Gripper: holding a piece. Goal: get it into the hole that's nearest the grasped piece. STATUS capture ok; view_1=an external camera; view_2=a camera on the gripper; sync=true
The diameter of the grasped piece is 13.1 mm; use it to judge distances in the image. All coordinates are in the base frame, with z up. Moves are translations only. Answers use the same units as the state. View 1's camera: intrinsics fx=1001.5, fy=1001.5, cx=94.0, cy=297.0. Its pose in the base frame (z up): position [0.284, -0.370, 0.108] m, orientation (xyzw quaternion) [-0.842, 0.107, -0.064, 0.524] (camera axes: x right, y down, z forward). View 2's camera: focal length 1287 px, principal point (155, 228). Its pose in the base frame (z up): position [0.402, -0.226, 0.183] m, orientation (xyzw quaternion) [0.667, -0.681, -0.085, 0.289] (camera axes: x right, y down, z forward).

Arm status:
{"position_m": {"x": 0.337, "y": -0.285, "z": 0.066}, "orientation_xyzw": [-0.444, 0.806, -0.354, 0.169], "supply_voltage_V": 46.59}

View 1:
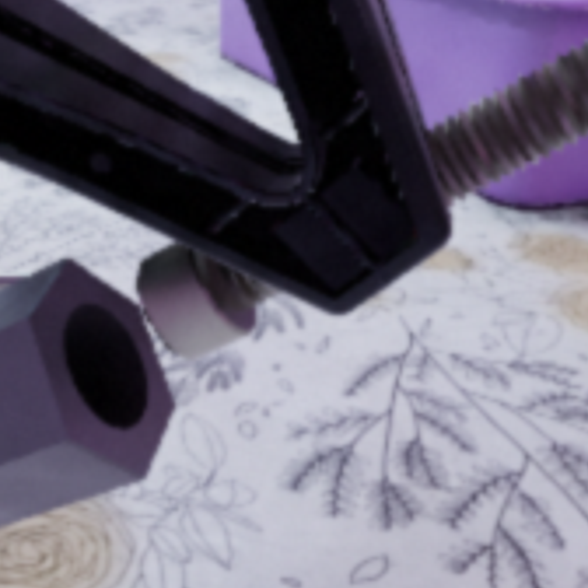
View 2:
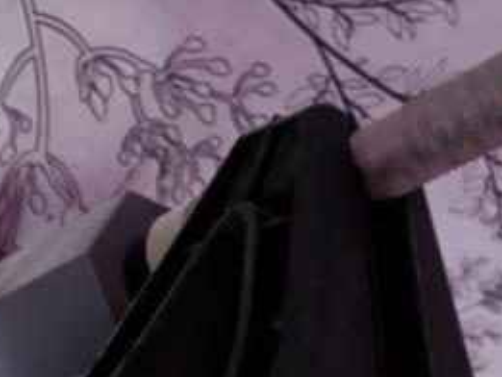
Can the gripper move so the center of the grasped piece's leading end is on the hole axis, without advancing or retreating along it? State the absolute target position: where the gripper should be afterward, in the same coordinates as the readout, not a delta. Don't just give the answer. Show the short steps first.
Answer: Now at {"x": 0.337, "y": -0.285, "z": 0.066}
Move by {"x": -0.002, "y": -0.004, "z": -0.002}
x: 0.337 - 0.002 = 0.335
y: -0.285 - 0.004 = -0.289
z: 0.066 - 0.002 = 0.064
Final answer: {"x": 0.335, "y": -0.289, "z": 0.064}

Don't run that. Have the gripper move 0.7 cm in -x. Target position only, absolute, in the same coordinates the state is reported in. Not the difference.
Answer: {"x": 0.330, "y": -0.285, "z": 0.066}

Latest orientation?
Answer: [-0.444, 0.806, -0.354, 0.169]
